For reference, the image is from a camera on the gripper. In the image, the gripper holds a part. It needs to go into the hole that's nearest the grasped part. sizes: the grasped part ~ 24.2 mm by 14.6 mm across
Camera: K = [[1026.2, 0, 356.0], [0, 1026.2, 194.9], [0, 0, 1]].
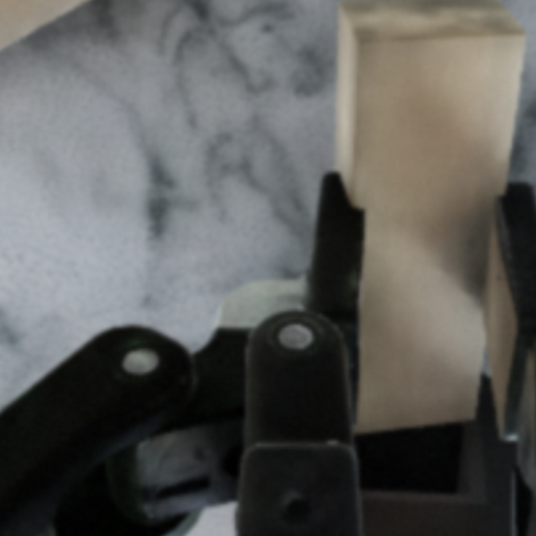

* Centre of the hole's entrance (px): (392, 454)
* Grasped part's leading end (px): (400, 399)
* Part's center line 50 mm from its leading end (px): (418, 165)
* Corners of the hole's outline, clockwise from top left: (320, 416), (464, 423), (469, 495), (313, 487)
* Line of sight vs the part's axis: 46°
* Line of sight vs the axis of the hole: 44°
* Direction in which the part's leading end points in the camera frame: [-0.03, 0.84, 0.54]
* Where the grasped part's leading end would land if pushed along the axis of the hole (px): (399, 411)
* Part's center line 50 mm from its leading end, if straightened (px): (416, 164)
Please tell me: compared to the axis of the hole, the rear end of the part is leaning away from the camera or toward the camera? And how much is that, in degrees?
0°
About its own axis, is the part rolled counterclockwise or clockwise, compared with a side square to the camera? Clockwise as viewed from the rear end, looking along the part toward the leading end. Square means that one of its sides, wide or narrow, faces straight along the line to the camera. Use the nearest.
Counterclockwise
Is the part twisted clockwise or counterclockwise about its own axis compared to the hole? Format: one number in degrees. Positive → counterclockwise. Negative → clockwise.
14
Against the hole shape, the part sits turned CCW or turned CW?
CCW
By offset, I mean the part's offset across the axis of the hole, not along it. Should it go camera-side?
Yes.
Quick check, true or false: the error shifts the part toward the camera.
False
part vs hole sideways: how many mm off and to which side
1 mm, right
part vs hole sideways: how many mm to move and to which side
1 mm, left
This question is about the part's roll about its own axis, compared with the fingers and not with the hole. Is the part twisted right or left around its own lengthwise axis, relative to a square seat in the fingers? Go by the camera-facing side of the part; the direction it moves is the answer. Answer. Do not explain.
Right
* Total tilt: 0°
